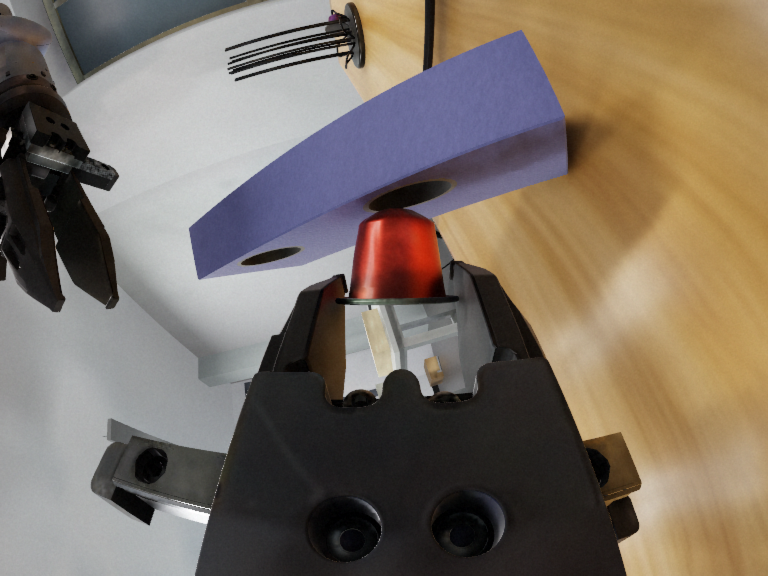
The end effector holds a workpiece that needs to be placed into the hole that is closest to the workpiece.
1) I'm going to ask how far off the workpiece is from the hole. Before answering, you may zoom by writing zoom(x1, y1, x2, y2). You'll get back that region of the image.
zoom(260, 100, 480, 320)
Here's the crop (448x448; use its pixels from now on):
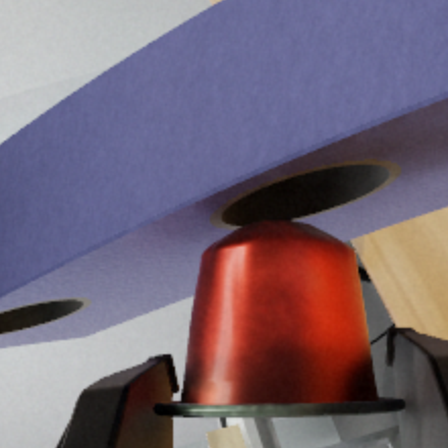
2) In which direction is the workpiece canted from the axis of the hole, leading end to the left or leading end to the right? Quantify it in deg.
right, 14 degrees
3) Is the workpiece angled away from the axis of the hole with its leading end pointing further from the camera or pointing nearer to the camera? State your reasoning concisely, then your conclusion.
If it were straight, the workpiece would be seen about 78° from end-on
It's seen about 77° from end-on
Its tail end leans 78 - 77 = 1° nearer to the camera, so its leading end points further from the camera
Answer: further
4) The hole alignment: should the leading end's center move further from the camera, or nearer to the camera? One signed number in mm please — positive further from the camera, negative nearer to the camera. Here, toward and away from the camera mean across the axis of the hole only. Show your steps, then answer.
Leading end at [276, 228], hole at [306, 197]
Gap along the axis ≈ 4.6 mm
Pushed straight in, it lands at [268, 200]
Its miss has a component of 7.1 px nearer to the camera
Scale that way ≈ 1.54 px/mm
Offset = 7.1 / 1.54 = 4.6 mm
Answer: 4.6
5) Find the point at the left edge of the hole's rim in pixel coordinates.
[222, 221]
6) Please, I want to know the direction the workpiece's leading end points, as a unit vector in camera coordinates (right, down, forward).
[-0.02, -1.00, 0.00]
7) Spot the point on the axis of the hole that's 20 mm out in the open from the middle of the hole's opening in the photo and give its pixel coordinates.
[340, 319]
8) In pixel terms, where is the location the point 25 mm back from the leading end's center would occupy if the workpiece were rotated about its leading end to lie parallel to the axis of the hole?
[320, 389]
